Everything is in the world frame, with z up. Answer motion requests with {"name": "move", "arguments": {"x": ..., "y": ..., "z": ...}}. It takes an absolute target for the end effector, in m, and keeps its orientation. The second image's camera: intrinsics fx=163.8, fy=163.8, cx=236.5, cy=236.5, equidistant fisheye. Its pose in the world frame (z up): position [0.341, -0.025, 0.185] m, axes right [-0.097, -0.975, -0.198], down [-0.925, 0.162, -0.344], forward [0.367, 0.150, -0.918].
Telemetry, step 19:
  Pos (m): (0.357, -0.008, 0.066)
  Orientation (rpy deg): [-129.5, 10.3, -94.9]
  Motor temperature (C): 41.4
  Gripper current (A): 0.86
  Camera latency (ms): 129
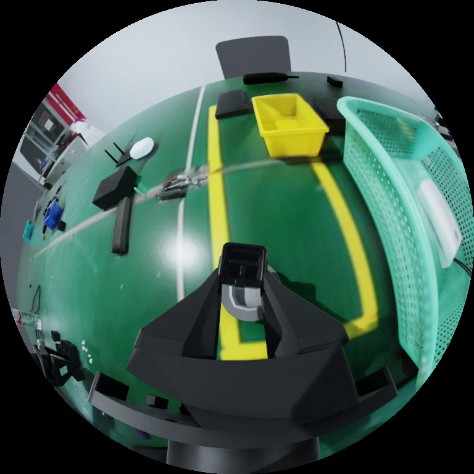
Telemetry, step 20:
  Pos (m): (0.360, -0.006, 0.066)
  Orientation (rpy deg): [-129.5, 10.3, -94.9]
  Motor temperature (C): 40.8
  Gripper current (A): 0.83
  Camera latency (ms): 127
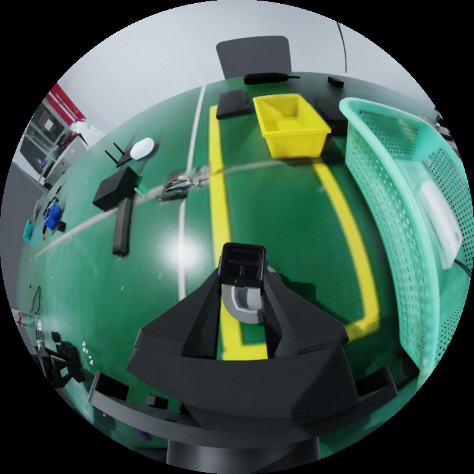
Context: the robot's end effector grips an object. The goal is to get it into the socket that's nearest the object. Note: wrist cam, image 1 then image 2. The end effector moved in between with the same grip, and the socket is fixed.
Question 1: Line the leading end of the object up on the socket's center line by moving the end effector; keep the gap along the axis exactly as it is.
{"name": "move", "arguments": {"x": 0.343, "y": -0.007, "z": 0.066}}
